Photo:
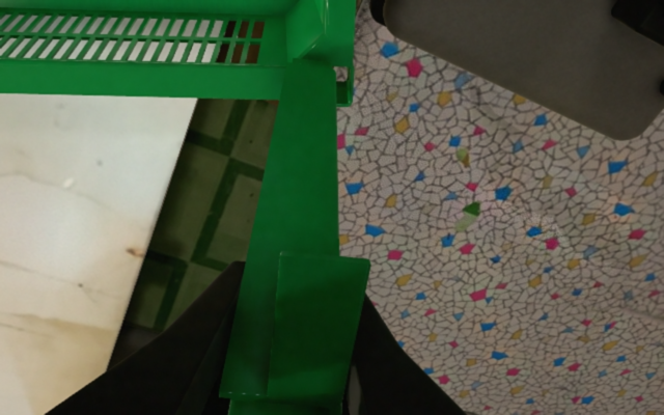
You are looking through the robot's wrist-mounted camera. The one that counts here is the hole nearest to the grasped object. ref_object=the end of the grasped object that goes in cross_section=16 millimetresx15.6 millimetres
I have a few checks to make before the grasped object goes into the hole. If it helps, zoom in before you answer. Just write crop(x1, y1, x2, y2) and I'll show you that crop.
crop(240, 0, 380, 140)
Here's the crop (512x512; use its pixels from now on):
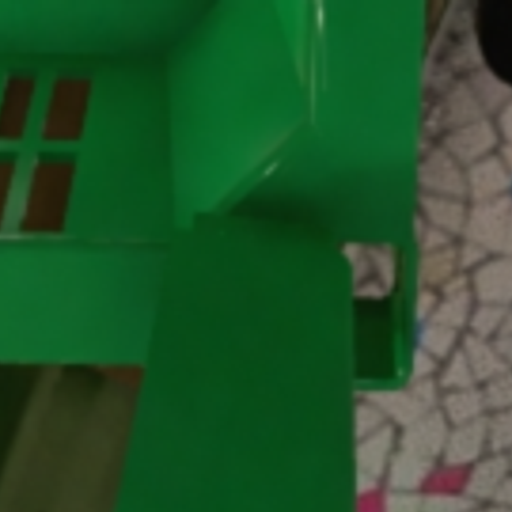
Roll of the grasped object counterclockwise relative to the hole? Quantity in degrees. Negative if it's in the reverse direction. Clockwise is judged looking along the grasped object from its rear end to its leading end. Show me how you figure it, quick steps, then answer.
Across its leading end, its midline runs from (189, 279) to (329, 296)
Matched to the hole, that would run from (188, 285) to (329, 289)
So it's rolled about 5° clockwise
Final answer: -5
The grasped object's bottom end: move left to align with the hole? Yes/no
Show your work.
Leading end at (259, 287), hole at (332, 312)
Gap along the axis ≈ 2.4 mm
Pushed straight in, it lands at (259, 279)
Its miss has a component of 73.1 px left
Scale that way ≈ 8.9 px/mm
Offset = 73.1 / 8.9 = 8.2 mm
Final answer: No
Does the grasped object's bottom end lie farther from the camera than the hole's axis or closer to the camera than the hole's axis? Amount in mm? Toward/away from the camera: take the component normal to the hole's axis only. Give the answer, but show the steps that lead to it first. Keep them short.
Leading end at (259, 287), hole at (332, 312)
Gap along the axis ≈ 2.4 mm
Pushed straight in, it lands at (259, 279)
Its miss has a component of 31.0 px closer to the camera
Scale that way ≈ 8.52 px/mm
Offset = 31.0 / 8.52 = 3.6 mm
Final answer: 3.6 mm closer
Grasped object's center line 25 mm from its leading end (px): (251, 375)
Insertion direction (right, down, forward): [-0.01, -0.56, 0.83]
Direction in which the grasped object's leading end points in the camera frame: [0.00, -0.55, 0.83]
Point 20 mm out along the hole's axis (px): (333, 384)
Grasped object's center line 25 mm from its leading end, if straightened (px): (253, 378)
